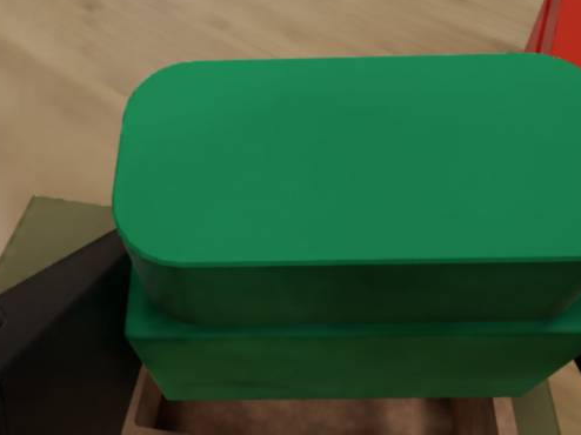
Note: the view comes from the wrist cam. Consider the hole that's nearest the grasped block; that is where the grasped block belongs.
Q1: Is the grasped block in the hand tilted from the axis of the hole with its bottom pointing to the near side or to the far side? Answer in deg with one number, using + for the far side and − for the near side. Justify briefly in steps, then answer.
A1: If it were straight, the grasped block would be seen about 35° from end-on
It's seen about 19° from end-on
Its rear end leans 35 - 19 = 16° to the near side, so its bottom points to the far side
Answer: 16

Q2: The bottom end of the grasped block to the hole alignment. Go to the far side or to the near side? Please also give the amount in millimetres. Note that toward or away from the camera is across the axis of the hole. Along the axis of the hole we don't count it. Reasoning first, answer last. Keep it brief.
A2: Bottom at [336, 309], hole at [321, 361]
Gap along the axis ≈ 16.2 mm
Pushed straight in, it lands at [325, 354]
Its miss has a component of 8.1 px to the far side
Scale that way ≈ 4.48 px/mm
Offset = 8.1 / 4.48 = 1.8 mm
Answer: 1.8 mm to the near side

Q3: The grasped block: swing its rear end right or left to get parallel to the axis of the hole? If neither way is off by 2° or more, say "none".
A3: none

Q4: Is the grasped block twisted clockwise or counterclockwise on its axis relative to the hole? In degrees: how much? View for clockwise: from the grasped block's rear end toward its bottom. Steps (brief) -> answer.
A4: Across its bottom, its midline runs from [170, 311] to [505, 307]
Matched to the hole, that would run from [173, 290] to [509, 329]
So it's rolled about 8° counterclockwise
Answer: 8° counterclockwise

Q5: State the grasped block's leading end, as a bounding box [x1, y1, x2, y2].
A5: [164, 229, 526, 400]

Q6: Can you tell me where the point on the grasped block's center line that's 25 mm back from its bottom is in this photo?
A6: [347, 258]

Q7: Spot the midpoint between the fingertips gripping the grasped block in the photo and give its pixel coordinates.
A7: [335, 248]

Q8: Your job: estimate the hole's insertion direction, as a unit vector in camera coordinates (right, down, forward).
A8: [-0.06, 0.78, 0.63]

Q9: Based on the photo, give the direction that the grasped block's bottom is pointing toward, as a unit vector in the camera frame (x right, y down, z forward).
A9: [0.04, 0.59, 0.81]

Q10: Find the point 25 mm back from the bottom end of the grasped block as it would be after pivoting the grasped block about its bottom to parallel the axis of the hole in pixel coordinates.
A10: [358, 222]

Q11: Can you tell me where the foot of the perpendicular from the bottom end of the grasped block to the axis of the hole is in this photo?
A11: [332, 316]
